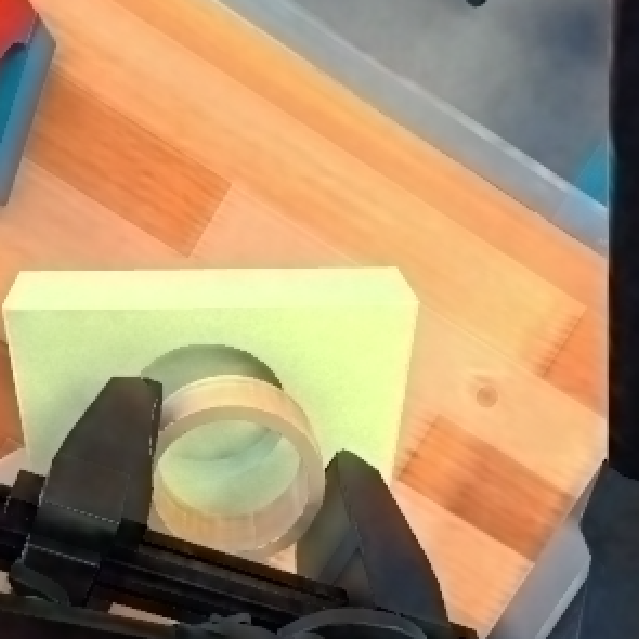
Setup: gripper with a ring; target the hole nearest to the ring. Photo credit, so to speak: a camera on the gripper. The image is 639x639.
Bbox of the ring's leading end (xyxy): [141, 374, 316, 526]
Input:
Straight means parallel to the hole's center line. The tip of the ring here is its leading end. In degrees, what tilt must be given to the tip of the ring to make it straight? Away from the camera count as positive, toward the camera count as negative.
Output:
-6°
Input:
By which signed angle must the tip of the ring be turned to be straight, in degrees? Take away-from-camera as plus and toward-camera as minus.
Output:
-6°
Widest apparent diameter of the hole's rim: 162 px
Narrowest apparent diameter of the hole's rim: 136 px
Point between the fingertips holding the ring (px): (230, 455)
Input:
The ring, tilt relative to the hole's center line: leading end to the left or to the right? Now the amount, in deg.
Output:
1° right
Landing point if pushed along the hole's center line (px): (225, 408)
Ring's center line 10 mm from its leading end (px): (230, 477)
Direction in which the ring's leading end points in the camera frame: [-0.03, -0.44, 0.90]
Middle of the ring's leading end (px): (229, 454)
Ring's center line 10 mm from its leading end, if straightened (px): (231, 481)
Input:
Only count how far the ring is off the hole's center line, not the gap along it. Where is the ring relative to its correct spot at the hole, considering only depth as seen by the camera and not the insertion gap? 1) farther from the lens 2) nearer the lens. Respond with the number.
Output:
2
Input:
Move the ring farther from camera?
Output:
Yes
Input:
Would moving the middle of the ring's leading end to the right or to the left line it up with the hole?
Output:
Left
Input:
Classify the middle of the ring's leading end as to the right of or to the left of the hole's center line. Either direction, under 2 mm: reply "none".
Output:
Right
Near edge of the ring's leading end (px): (224, 374)
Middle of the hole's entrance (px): (206, 416)
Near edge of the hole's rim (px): (201, 343)
